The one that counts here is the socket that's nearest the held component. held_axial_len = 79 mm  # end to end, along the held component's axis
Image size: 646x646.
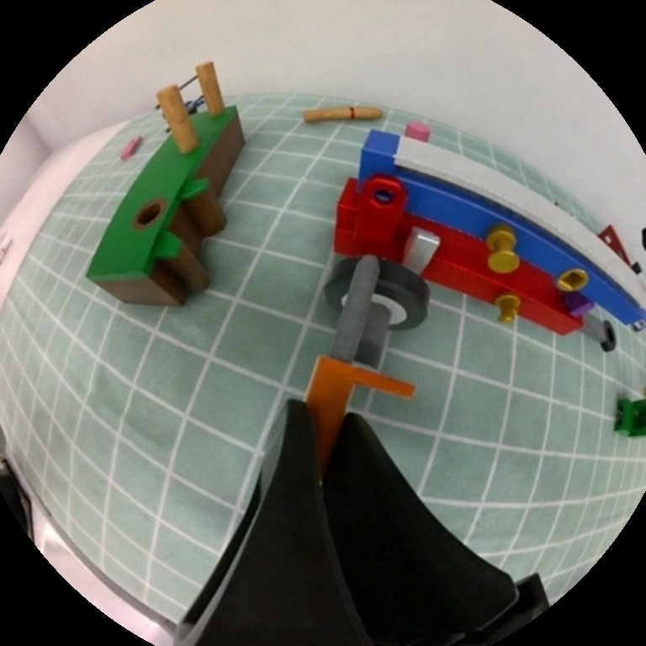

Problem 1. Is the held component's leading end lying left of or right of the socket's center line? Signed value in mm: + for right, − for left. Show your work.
Leading end at (371, 257), socket at (382, 199)
Gap along the axis ≈ 29.2 mm
Pushed straight in, it lands at (385, 204)
Its miss has a component of 3.7 px right
Scale that way ≈ 2.44 px/mm
Offset = 3.7 / 2.44 = 1.5 mm
Answer: 1.5
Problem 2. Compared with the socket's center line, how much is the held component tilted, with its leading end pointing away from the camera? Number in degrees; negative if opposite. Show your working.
If it were straight, the held component would be seen about 54° from end-on
It's seen about 63° from end-on
Its rear end leans 63 - 54 = 9° away from the camera, so its leading end points toward the camera
Answer: -9
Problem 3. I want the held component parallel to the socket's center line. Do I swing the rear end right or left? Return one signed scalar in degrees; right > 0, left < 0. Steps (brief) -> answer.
Leading end at (371, 257)
50 mm back along its center line: (327, 399)
If it were straight, that would be at (328, 401)
The difference has a component of 2.1 px left
At about 3.32 px/mm, that's 2.1 / 3.32 = 0.6 mm
Its rear end leans asin(0.6 / 50) = 1° that way, so its leading end points right
Answer: 1
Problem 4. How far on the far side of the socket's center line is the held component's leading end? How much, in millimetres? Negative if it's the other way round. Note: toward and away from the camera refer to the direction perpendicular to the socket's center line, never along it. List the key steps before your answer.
Leading end at (371, 257), socket at (382, 199)
Gap along the axis ≈ 29.2 mm
Pushed straight in, it lands at (385, 204)
Its miss has a component of 4.6 px away from the camera
Scale that way ≈ 1.75 px/mm
Offset = 4.6 / 1.75 = 2.6 mm
Answer: 2.6
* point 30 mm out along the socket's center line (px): (367, 254)
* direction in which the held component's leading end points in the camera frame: [0.31, -0.94, 0.16]
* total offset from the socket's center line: 3.0 mm
